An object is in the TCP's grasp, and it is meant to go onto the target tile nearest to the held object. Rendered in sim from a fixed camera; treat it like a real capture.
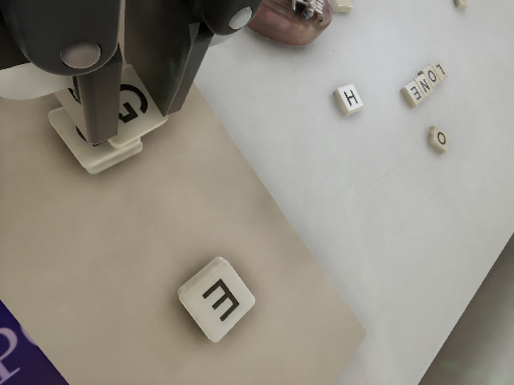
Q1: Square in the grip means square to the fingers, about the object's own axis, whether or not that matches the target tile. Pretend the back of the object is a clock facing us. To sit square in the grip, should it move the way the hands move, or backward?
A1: It should move the way the hands move, 5°.

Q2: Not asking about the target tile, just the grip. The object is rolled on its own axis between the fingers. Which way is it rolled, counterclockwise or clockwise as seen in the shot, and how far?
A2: Counterclockwise, 5°

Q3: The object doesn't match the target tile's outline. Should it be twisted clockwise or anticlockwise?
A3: clockwise

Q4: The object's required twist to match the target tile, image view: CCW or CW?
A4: CW

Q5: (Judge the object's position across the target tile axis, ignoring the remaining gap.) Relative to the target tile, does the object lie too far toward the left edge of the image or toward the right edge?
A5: It lies too far toward the right edge.

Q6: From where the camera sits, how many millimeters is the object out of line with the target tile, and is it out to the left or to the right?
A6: 7.4 mm, to the right

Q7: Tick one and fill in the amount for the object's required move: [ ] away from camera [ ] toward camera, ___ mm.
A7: Toward camera, 3.7 mm

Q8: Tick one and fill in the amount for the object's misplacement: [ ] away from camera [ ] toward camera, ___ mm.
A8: Away from camera, 3.7 mm

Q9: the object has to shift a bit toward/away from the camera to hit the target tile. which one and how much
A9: toward, 3.7 mm

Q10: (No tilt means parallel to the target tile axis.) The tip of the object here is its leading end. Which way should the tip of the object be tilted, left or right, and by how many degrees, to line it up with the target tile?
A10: Right, 3 degrees

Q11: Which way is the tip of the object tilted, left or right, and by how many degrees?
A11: Left, 3 degrees

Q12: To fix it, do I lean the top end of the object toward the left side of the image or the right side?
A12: Left side

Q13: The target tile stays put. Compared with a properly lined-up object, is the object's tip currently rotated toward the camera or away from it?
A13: The tip is rotated 6° away from the camera.

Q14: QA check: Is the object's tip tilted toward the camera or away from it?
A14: The tip is tilted 6° away from the camera.
